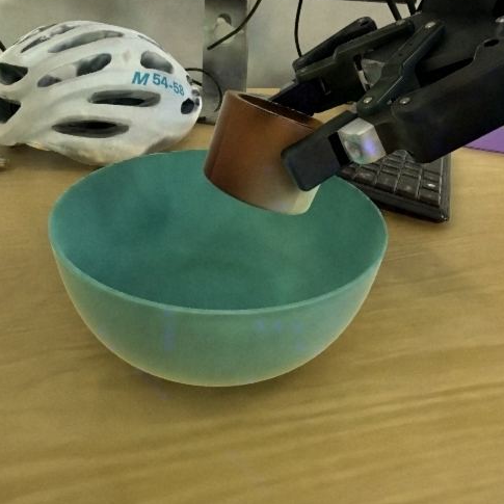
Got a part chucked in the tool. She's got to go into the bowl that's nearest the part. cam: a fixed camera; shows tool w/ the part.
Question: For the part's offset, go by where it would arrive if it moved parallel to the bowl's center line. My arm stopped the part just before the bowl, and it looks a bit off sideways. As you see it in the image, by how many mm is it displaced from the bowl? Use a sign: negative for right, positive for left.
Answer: -17 mm
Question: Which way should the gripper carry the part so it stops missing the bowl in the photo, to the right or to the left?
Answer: It should carry it to the left.
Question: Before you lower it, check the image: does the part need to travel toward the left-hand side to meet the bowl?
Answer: Yes
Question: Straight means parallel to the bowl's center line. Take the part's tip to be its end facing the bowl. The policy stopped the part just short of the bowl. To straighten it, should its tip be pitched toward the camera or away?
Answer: Its tip should be pitched away from the camera.
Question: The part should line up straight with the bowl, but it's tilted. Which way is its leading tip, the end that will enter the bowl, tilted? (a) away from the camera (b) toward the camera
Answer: b
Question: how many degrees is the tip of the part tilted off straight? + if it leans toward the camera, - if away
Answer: +7°
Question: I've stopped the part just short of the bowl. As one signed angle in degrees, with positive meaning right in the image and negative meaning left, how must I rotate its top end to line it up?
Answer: -17°
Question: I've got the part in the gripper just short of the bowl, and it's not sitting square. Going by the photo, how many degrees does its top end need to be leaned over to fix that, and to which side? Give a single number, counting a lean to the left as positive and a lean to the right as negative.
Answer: 17°
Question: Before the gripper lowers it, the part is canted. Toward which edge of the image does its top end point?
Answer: Right
